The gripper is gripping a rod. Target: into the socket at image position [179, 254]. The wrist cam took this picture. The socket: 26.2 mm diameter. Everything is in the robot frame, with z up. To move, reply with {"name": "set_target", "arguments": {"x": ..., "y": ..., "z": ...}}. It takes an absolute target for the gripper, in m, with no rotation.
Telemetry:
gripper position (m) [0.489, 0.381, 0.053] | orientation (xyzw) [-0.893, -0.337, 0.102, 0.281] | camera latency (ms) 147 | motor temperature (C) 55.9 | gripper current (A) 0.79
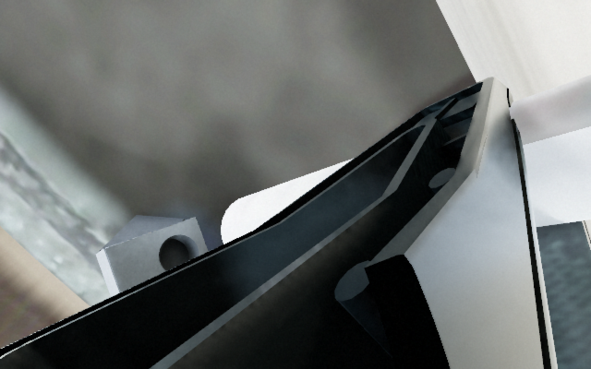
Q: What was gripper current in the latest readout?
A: 0.79 A
